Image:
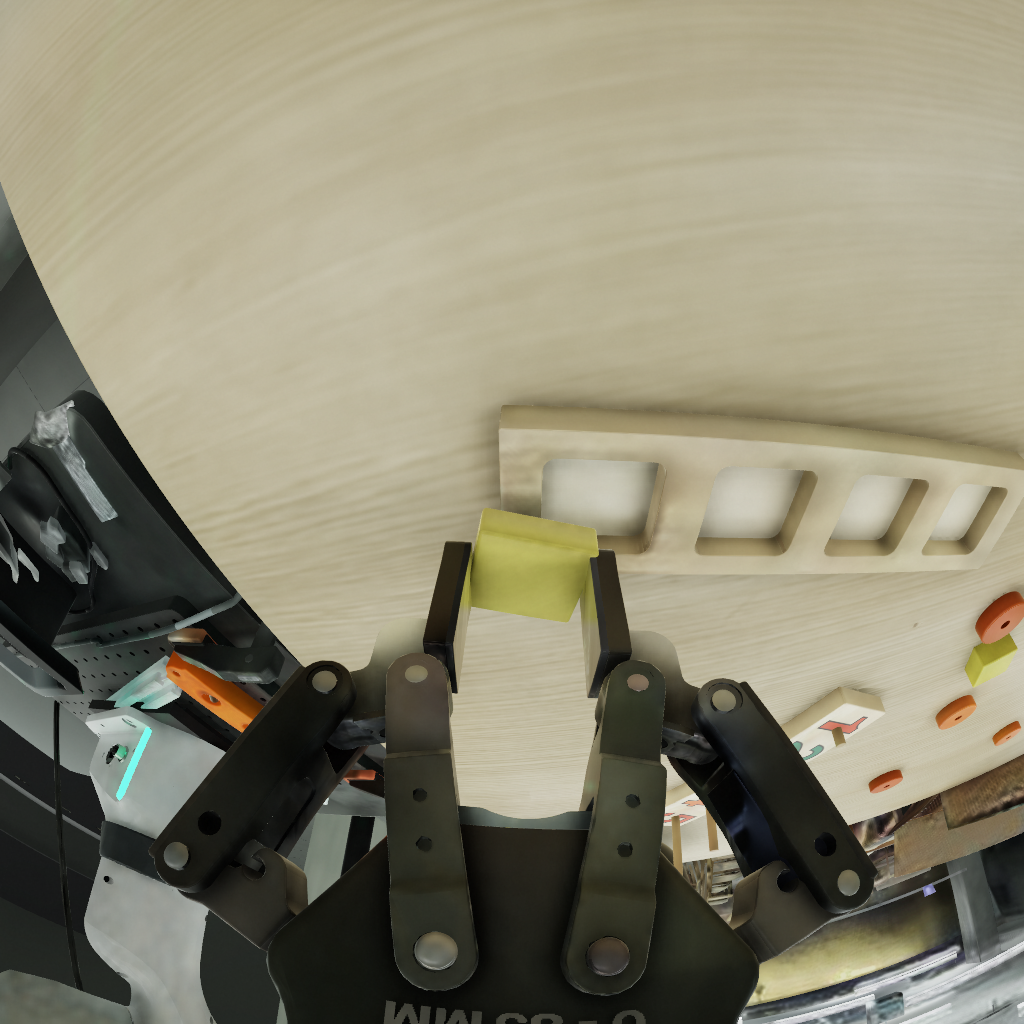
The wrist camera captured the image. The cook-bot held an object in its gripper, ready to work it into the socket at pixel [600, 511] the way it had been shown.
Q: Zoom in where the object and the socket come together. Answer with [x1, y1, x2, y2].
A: [320, 220, 730, 630]
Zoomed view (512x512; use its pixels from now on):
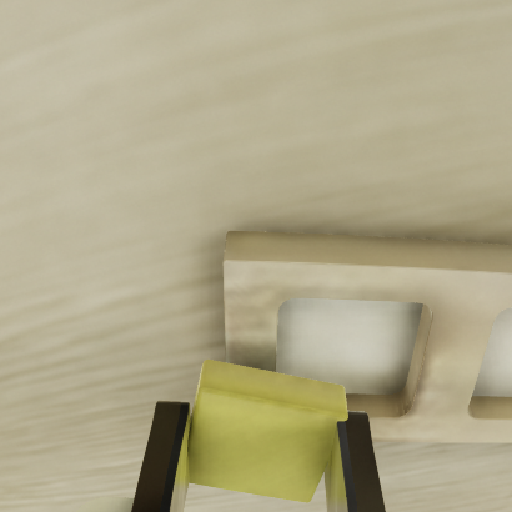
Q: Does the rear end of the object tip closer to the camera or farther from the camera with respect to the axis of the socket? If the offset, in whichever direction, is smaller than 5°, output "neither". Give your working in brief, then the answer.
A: Leading end at (260, 418)
10 mm back along its center line: (259, 449)
If it were straight, that would be at (259, 450)
The difference has a component of 0.7 px closer to the camera
At about 3.11 px/mm, that's 0.7 / 3.11 = 0.2 mm
Its rear end leans asin(0.2 / 10) = 1° that way, so its leading end points farther from the camera
Answer: neither
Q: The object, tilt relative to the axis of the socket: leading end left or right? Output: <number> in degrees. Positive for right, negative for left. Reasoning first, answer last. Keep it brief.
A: Leading end at (260, 418)
10 mm back along its center line: (259, 449)
If it were straight, that would be at (259, 450)
The difference has a component of 0.1 px left
At about 4.55 px/mm, that's 0.1 / 4.55 = 0.0 mm
Its rear end leans asin(0.0 / 10) = 0° that way
Answer: 0
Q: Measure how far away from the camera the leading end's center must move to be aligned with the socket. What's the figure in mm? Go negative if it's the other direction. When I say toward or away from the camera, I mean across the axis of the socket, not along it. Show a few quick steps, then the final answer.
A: Leading end at (260, 418), socket at (350, 363)
Gap along the axis ≈ 11.7 mm
Pushed straight in, it lands at (261, 384)
Its miss has a component of 16.5 px farther from the camera
Scale that way ≈ 3.16 px/mm
Offset = 16.5 / 3.16 = 5.2 mm
Answer: -5.2
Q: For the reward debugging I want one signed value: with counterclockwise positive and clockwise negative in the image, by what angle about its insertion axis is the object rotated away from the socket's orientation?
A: -12°
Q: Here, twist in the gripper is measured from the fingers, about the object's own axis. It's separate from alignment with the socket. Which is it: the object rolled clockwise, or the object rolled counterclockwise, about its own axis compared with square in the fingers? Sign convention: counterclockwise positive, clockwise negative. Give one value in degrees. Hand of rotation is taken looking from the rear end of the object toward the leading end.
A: -10
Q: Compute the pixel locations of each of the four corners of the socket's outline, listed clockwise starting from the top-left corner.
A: (278, 297), (436, 303), (409, 419), (272, 416)
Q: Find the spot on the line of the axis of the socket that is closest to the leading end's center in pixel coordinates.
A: (354, 396)
